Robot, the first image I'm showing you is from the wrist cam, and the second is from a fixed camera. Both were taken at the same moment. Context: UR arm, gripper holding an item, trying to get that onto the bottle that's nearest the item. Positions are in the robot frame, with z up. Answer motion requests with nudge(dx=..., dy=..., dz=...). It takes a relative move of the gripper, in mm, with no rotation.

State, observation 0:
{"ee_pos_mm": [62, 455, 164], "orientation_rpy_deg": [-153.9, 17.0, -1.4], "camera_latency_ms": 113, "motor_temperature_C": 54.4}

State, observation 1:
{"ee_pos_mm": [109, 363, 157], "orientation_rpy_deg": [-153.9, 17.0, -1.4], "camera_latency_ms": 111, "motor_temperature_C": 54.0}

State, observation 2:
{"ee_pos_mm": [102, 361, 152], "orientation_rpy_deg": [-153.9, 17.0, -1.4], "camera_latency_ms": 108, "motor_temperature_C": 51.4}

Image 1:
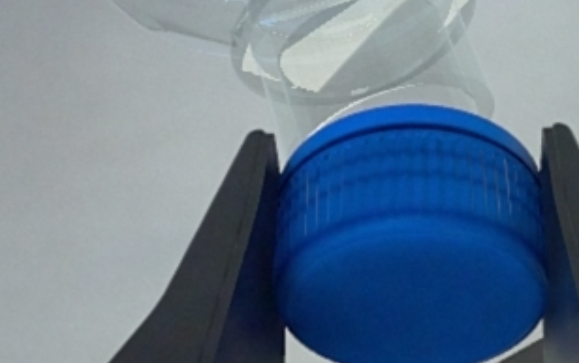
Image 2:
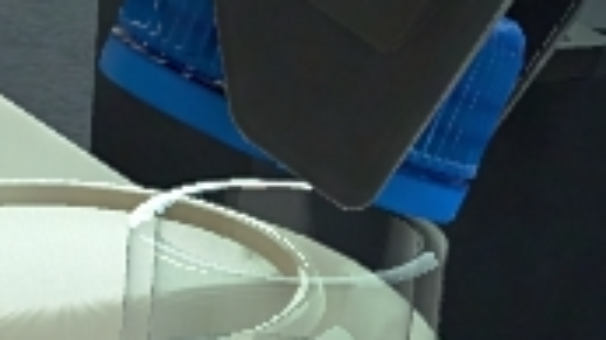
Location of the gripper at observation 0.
[62, 455, 164]
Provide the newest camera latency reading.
108 ms
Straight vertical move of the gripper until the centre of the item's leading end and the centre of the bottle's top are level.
nudge(dx=0, dy=0, dz=-7)
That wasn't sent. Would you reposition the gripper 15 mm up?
nudge(dx=0, dy=0, dz=15)
